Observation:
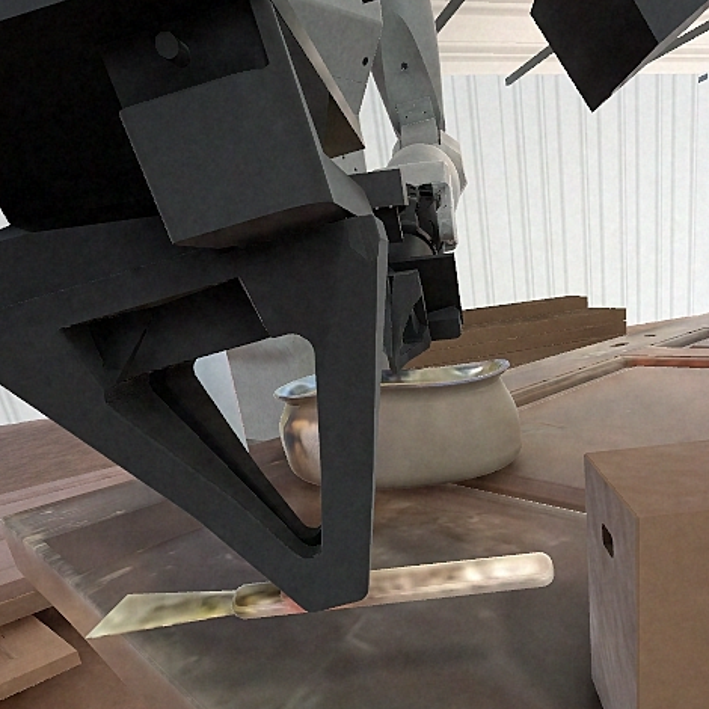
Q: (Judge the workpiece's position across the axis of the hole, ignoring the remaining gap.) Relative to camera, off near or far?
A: Far
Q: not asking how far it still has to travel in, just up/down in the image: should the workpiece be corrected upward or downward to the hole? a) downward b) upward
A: b
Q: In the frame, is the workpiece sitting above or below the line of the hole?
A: Below
